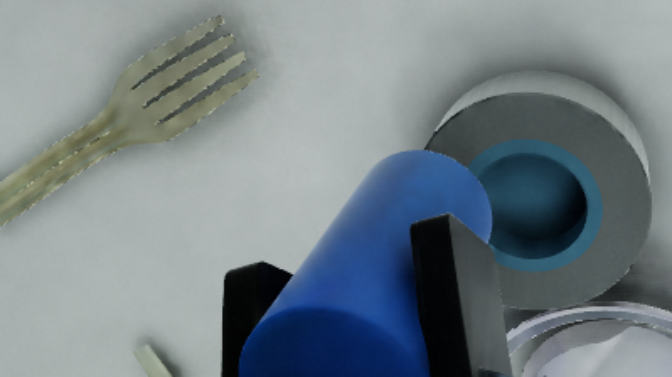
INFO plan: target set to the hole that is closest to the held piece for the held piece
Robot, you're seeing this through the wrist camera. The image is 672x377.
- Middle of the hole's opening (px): [527, 207]
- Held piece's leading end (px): [423, 213]
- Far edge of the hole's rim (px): [509, 255]
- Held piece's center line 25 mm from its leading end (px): [392, 272]
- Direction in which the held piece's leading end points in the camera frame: [0.22, -0.34, 0.91]
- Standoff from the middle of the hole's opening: 39.4 mm
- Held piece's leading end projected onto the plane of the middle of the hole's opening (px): [457, 149]
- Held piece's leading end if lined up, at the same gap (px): [509, 283]

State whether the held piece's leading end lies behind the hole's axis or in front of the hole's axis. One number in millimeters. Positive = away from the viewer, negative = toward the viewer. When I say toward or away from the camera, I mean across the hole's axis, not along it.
-8.5
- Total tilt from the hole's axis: 1°
